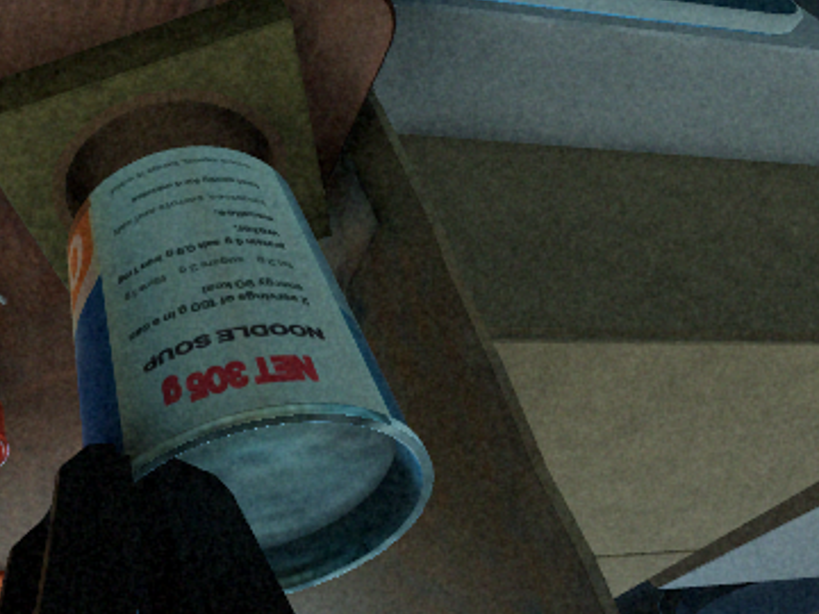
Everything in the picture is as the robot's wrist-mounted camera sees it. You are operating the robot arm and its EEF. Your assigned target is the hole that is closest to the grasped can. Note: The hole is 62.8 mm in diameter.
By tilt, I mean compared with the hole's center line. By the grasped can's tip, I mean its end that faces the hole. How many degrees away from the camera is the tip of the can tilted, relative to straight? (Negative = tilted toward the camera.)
6.0°
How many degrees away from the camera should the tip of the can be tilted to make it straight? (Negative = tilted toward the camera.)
-6.0°
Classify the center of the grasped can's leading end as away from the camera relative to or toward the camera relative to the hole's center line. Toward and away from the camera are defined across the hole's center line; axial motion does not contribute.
Toward
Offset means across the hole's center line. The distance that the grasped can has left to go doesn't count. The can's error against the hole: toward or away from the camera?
Toward
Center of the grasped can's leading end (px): [185, 244]
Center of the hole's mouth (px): [171, 187]
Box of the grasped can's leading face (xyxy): [67, 145, 298, 326]
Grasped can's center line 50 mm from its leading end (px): [227, 397]
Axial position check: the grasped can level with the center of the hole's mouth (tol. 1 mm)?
No
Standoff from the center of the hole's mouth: 28.6 mm
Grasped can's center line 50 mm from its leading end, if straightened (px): [220, 412]
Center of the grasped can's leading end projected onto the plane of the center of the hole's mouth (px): [170, 173]
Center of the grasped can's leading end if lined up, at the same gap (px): [185, 259]
